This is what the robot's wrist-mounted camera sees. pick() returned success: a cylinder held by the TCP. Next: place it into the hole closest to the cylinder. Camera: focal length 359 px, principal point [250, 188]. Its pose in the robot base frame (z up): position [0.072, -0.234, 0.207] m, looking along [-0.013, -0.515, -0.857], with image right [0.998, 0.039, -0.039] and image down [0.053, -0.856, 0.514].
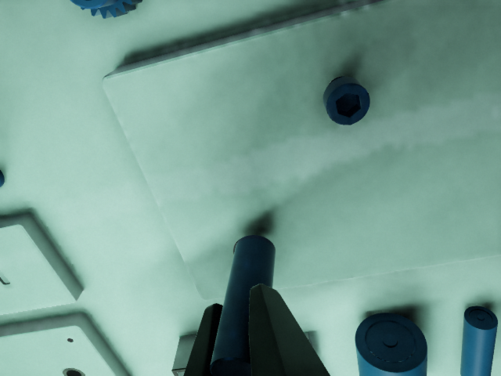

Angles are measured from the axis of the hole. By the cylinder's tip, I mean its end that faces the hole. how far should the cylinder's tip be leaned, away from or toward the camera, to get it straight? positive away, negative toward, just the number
+5°

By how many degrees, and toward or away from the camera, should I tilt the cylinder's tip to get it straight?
5 degrees, away from the camera.

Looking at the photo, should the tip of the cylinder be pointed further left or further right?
It should be pointed further left.

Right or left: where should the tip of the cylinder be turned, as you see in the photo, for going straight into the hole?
left

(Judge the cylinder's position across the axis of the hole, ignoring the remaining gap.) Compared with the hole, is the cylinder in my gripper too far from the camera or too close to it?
It's too close to the camera.

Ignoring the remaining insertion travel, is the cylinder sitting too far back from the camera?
No.

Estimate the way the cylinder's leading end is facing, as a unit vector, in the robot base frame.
[0.08, 0.08, -0.99]

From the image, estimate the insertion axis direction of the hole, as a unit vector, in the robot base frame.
[0.00, 0.00, -1.00]

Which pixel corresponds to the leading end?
[255, 249]

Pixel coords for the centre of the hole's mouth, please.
[253, 251]

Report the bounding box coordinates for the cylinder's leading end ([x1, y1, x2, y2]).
[235, 234, 275, 263]

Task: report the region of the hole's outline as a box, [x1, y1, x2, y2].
[233, 235, 273, 266]

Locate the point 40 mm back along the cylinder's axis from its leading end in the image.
[241, 344]

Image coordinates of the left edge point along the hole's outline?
[233, 250]

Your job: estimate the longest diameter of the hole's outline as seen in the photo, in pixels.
40 px

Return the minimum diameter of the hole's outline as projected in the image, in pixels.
31 px

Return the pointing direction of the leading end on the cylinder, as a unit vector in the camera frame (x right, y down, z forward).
[0.12, -0.58, 0.81]

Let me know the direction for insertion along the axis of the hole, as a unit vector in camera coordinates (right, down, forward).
[0.04, -0.51, 0.86]

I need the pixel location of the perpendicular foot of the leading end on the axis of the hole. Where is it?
[252, 263]

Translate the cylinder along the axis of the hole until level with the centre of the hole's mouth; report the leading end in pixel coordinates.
[256, 237]

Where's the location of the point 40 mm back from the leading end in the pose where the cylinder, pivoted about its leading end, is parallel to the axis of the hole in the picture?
[252, 338]

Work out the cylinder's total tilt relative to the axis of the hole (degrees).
7 deg

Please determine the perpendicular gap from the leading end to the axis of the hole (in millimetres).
7.6 mm
